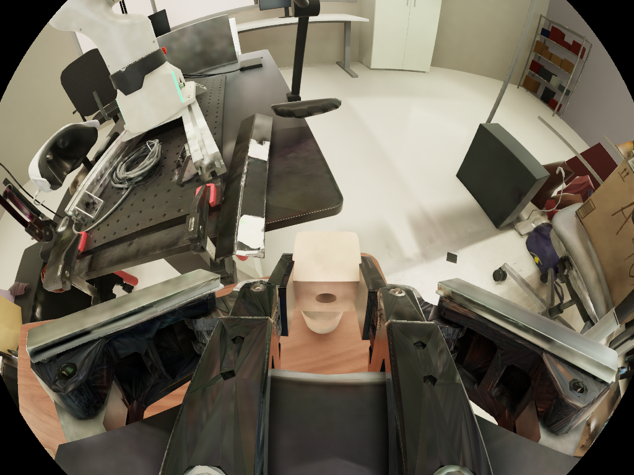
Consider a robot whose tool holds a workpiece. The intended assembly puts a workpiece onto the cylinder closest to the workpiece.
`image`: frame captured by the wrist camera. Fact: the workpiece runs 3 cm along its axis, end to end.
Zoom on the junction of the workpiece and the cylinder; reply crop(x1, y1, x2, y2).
crop(250, 230, 380, 360)
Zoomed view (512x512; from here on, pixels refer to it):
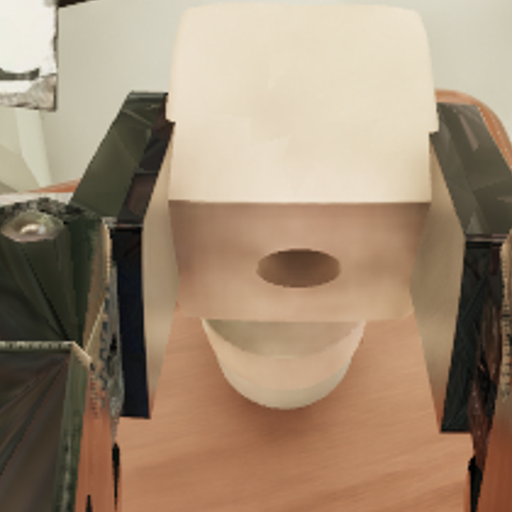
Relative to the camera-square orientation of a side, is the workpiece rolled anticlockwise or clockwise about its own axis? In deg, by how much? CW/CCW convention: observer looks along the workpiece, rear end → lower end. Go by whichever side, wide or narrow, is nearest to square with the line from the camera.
2° anticlockwise
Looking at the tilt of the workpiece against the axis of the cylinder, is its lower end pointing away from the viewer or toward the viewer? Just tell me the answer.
Toward
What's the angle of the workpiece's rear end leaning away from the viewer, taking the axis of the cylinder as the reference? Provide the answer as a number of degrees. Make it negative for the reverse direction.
9
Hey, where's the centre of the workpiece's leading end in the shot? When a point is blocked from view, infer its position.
(296, 229)
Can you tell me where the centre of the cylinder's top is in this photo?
(283, 263)
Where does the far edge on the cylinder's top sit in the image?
(281, 174)
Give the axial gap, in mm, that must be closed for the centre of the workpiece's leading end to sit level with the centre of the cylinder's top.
14.4 mm
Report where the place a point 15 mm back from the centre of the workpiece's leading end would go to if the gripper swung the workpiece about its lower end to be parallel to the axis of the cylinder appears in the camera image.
(297, 186)
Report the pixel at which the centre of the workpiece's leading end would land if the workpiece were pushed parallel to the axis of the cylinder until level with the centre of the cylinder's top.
(296, 262)
